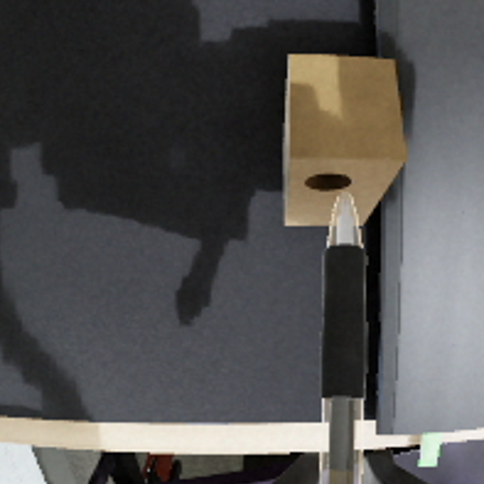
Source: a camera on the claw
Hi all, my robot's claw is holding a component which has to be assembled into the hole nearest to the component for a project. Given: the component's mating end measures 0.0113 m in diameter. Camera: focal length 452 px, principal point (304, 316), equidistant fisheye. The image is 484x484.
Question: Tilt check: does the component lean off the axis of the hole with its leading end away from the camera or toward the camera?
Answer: Away
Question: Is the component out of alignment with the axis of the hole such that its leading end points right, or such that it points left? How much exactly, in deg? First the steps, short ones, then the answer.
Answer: Leading end at (344, 195)
50 mm back along its center line: (343, 378)
If it were straight, that would be at (351, 379)
The difference has a component of 8.2 px left
At about 3.97 px/mm, that's 8.2 / 3.97 = 2.1 mm
Its back end leans asin(2.1 / 50) = 2° that way, so its leading end points right
Final answer: Right, 2°
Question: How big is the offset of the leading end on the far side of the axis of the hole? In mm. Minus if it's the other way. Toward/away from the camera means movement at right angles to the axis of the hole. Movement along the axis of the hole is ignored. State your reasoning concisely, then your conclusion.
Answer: Leading end at (344, 195), hole at (328, 182)
Gap along the axis ≈ 3.1 mm
Pushed straight in, it lands at (344, 185)
Its miss has a component of 3.3 px away from the camera
Scale that way ≈ 1.33 px/mm
Offset = 3.3 / 1.33 = 2.5 mm
Final answer: 2.5
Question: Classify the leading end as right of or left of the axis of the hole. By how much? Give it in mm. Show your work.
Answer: Leading end at (344, 195), hole at (328, 182)
Gap along the axis ≈ 3.1 mm
Pushed straight in, it lands at (344, 185)
Its miss has a component of 15.8 px right
Scale that way ≈ 3.63 px/mm
Offset = 15.8 / 3.63 = 4.4 mm
Final answer: Right, 4.4 mm
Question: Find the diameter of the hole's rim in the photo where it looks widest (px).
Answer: 47 px
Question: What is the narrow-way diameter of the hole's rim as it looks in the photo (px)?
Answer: 18 px
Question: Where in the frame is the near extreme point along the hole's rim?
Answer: (327, 173)
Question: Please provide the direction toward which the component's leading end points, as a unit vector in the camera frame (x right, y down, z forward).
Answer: [0.03, -0.97, 0.25]
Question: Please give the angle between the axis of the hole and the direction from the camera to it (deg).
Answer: 68°
